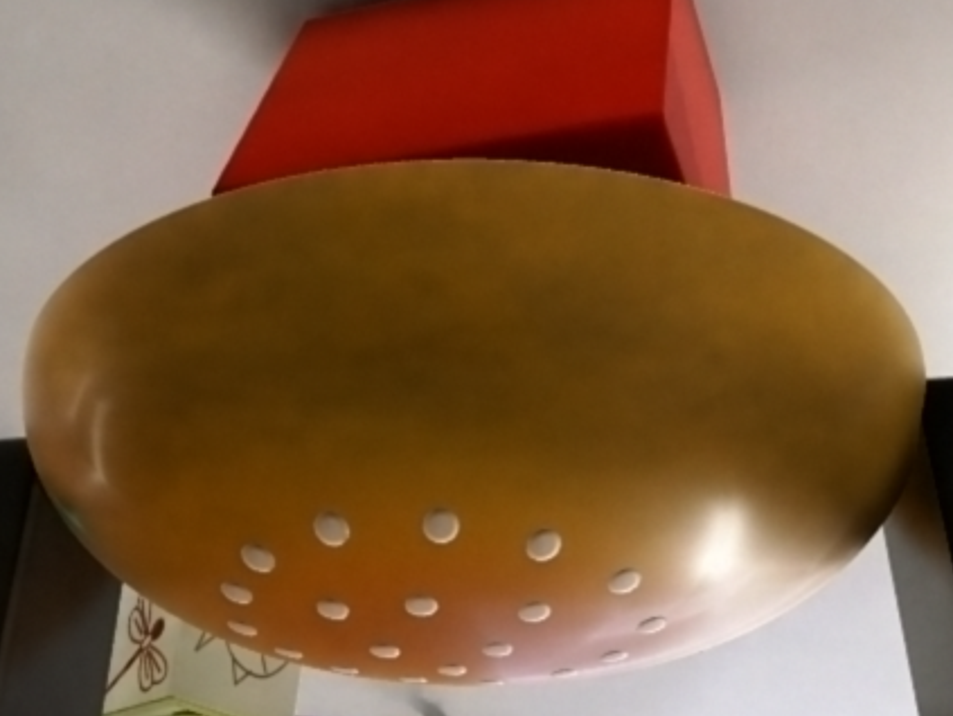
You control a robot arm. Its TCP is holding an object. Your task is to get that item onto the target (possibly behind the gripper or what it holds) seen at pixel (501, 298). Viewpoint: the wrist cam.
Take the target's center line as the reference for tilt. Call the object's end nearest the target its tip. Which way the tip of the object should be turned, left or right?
It should be turned to the right.

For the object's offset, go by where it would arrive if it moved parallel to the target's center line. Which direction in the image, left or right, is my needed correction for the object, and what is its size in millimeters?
Right, 1.7 mm

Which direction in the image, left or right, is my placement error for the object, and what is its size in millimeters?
Left, 1.7 mm

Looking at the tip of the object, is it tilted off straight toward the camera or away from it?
Toward
